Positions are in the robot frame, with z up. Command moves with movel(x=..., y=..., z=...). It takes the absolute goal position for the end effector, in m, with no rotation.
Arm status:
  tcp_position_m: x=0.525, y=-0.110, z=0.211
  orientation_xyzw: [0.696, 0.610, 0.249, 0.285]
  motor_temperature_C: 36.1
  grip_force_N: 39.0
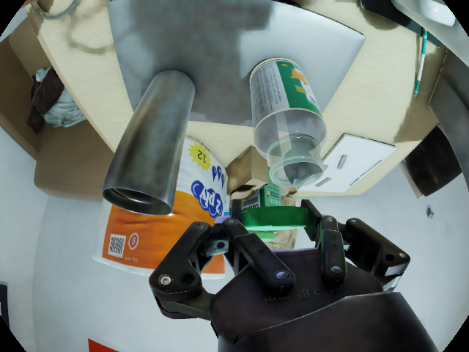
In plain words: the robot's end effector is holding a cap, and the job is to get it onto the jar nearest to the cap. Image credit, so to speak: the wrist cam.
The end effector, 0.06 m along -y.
movel(x=0.525, y=-0.170, z=0.211)
